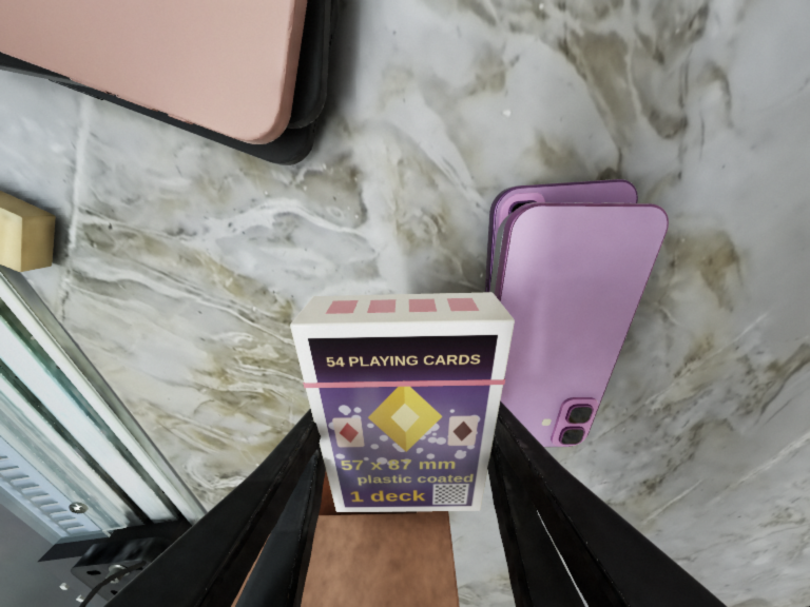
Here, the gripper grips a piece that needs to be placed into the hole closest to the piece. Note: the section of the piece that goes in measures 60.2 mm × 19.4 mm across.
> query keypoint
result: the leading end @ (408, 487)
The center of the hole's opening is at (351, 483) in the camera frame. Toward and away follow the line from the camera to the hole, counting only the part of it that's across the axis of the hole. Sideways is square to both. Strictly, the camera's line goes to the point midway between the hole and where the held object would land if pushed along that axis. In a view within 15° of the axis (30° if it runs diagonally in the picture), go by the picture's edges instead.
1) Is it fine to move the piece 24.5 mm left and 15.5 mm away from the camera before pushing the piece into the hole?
No. Tilt the piece's tail end 5° left and 14° toward the camera, pivoting on its leading end. Then make that move, and slide it straight in.
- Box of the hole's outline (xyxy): [277, 455, 418, 516]
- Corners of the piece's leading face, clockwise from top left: (345, 466), (470, 464), (480, 511), (335, 513)
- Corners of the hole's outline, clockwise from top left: (294, 458), (415, 455), (418, 513), (277, 516)
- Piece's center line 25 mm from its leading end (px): (406, 450)
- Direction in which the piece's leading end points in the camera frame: [0.02, 0.91, 0.42]
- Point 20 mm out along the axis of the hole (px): (345, 469)
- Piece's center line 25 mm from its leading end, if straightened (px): (407, 466)
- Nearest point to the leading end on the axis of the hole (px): (346, 473)
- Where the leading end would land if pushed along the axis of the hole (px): (408, 496)
